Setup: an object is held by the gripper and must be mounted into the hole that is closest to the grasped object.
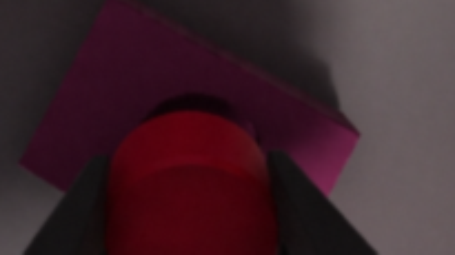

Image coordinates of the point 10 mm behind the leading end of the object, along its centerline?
[190, 221]

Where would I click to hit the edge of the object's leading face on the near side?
[200, 111]

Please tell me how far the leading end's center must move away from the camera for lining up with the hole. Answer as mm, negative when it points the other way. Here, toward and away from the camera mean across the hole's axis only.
6

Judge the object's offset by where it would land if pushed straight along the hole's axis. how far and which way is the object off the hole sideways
1 mm left

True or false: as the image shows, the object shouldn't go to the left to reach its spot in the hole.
True

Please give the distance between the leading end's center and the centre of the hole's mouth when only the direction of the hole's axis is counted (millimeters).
31 mm

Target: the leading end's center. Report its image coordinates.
[188, 182]

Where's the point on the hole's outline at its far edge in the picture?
[188, 227]

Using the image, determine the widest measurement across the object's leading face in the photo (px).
159 px

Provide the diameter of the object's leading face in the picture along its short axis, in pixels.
137 px

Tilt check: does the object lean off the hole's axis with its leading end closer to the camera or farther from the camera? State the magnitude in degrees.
Closer, 16°

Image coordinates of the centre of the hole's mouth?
[196, 160]

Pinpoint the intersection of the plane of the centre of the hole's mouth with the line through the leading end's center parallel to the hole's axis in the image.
[195, 134]
